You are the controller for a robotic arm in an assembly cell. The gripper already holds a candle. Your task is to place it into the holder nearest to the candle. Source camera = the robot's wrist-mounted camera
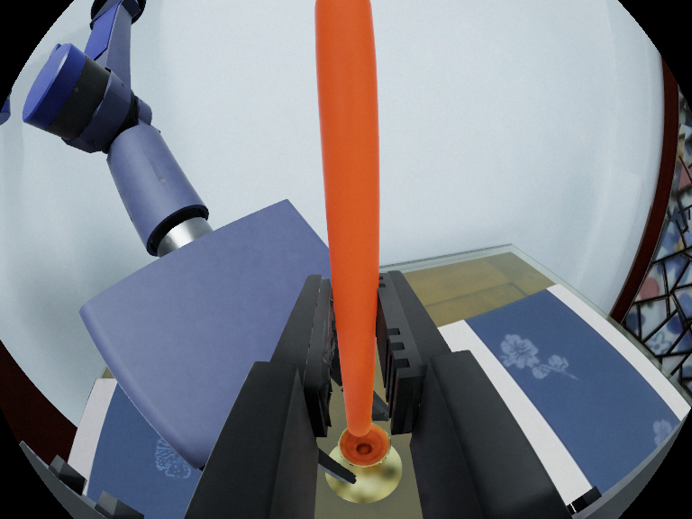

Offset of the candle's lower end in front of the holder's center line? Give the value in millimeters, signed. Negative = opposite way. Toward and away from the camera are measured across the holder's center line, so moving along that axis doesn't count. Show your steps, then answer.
Lower end at (359, 427), holder at (364, 443)
Gap along the axis ≈ 43.9 mm
Pushed straight in, it lands at (359, 452)
Its miss has a component of 8.8 px toward the viewer
Scale that way ≈ 1.34 px/mm
Offset = 8.8 / 1.34 = 6.6 mm
Answer: +6.6
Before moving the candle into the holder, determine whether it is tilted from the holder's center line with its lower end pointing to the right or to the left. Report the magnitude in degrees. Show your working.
Lower end at (359, 427)
50 mm back along its center line: (358, 379)
If it were straight, that would be at (357, 372)
The difference has a component of 0.5 px to the right
At about 2.79 px/mm, that's 0.5 / 2.79 = 0.2 mm
Its back end leans asin(0.2 / 50) = 0° that way
Answer: 0°
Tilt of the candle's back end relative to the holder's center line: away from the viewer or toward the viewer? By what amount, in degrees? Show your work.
Lower end at (359, 427)
50 mm back along its center line: (358, 379)
If it were straight, that would be at (357, 372)
The difference has a component of 7.2 px toward the viewer
At about 2.2 px/mm, that's 7.2 / 2.2 = 3.3 mm
Its back end leans asin(3.3 / 50) = 4° that way, so its lower end points away from the viewer
Answer: 4° toward
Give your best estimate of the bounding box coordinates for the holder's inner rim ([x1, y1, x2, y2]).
[340, 424, 387, 464]
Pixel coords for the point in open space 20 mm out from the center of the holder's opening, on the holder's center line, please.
(364, 432)
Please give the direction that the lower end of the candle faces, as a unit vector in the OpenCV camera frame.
[0.05, 0.84, 0.54]
